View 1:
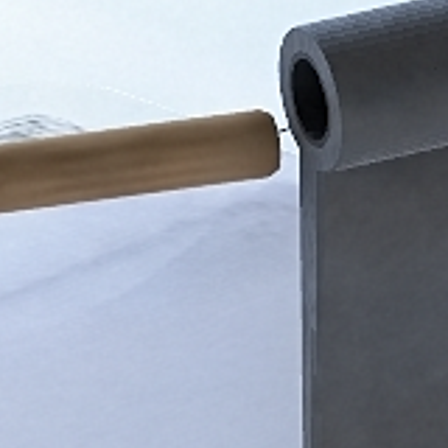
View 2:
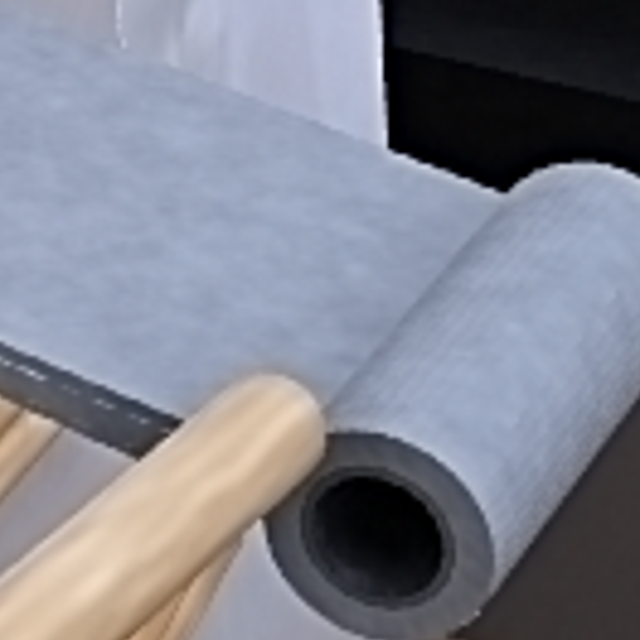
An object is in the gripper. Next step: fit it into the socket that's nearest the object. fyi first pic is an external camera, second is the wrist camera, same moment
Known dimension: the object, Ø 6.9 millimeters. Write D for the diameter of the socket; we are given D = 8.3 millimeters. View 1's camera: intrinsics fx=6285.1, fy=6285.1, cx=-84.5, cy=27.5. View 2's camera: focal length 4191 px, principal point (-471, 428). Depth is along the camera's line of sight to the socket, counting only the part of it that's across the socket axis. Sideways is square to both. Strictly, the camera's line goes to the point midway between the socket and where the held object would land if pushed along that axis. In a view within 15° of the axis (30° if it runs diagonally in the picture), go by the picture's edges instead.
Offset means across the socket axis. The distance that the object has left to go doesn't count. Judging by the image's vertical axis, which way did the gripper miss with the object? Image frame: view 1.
Down
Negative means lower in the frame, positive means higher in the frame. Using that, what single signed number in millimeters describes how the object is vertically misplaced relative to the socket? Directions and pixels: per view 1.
-3.4 mm
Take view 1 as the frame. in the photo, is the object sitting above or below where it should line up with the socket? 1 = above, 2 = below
2
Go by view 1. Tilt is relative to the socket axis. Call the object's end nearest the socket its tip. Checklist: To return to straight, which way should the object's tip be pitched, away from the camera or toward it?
The tip should be pitched 8° away from the camera.
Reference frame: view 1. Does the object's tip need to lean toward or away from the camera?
It needs to lean away from the camera.
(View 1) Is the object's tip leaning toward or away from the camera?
It's leaning toward the camera.
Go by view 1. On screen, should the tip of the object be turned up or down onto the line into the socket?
up
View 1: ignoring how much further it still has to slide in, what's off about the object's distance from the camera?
it's too far
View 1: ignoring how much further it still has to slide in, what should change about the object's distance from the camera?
make it closer
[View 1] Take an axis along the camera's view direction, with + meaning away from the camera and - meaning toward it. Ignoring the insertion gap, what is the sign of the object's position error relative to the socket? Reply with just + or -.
+
